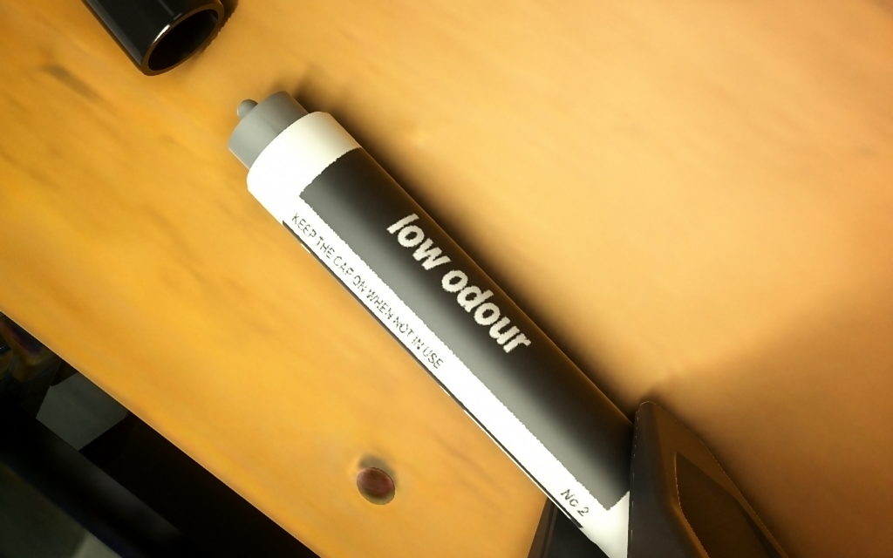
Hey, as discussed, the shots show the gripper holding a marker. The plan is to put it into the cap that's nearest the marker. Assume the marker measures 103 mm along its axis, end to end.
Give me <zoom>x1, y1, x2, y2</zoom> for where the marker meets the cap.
<zoom>80, 0, 510, 430</zoom>
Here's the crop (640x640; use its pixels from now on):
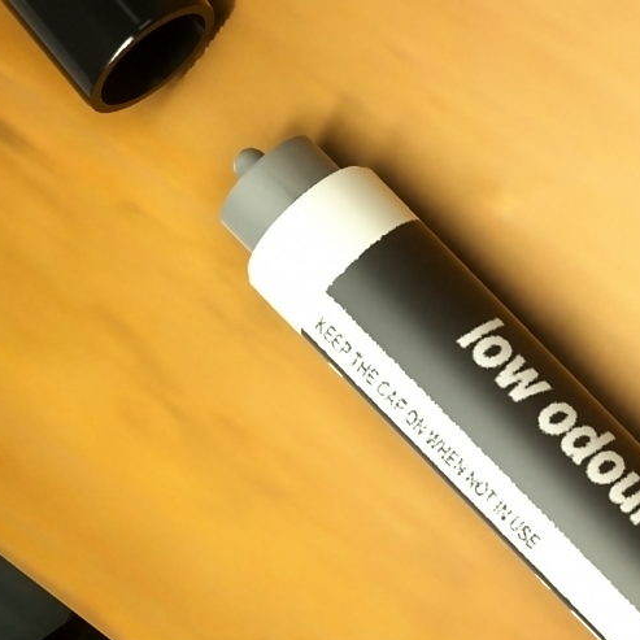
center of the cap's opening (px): (153, 59)
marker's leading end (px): (239, 153)
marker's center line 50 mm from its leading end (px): (557, 478)
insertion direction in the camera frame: [-0.66, -0.75, 0.00]
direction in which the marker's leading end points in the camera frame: [-0.70, -0.71, 0.08]
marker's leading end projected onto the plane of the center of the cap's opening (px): (159, 62)
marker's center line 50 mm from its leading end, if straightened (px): (541, 493)
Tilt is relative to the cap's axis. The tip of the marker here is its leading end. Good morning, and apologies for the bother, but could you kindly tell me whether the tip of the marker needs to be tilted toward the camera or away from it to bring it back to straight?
Toward
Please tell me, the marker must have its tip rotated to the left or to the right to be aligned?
To the right.
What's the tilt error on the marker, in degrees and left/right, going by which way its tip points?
3° left
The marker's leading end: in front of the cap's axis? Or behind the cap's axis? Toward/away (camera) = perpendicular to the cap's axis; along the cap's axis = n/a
behind
